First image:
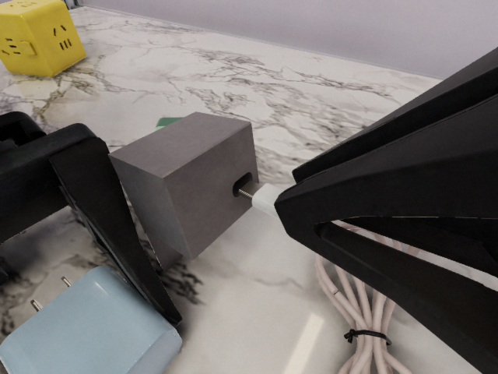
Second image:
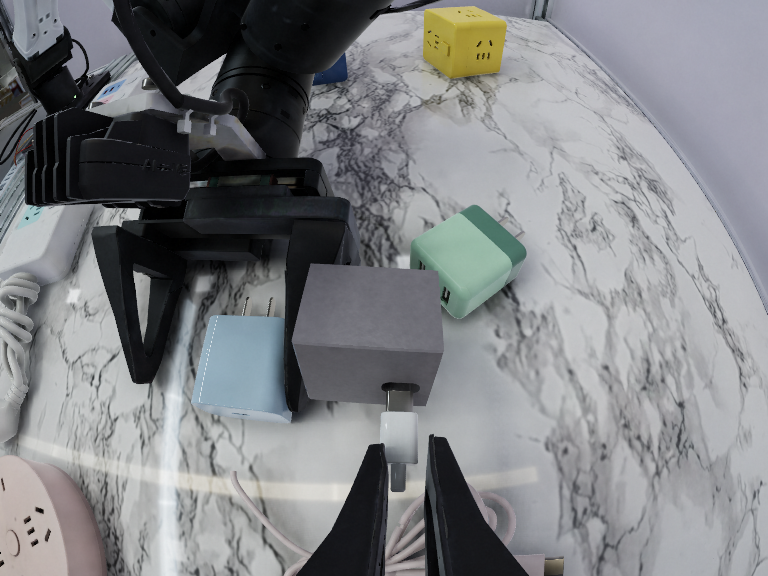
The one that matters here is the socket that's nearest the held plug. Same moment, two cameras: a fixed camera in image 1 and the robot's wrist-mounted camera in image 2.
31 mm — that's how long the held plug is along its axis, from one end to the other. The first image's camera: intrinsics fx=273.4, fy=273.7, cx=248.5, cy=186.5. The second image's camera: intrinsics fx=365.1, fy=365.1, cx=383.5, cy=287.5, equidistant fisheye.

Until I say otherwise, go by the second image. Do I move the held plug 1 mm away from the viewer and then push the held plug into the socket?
No. That move goes the wrong way. Tilt the held plug's rear end 6.7° toward the viewer, pivoting on its leading end. Move the held plug 1 mm toward the viewer. Then push it straight in.
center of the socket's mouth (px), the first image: (242, 184)
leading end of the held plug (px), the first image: (244, 187)
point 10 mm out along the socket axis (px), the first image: (264, 192)
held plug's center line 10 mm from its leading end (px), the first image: (266, 197)
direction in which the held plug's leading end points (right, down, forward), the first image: [-0.79, -0.36, 0.49]
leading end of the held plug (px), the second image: (399, 391)
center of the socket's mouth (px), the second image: (400, 388)
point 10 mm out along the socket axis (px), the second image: (399, 418)
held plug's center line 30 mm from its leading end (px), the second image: (397, 490)
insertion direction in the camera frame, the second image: [0.04, -0.73, 0.68]
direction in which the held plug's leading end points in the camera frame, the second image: [0.03, -0.81, 0.59]
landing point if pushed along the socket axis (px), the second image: (399, 389)
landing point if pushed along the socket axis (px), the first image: (242, 186)
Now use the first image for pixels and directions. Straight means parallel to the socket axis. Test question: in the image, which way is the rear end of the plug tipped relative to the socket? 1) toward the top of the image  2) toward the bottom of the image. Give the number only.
2
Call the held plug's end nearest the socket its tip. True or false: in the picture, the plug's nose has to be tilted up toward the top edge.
False
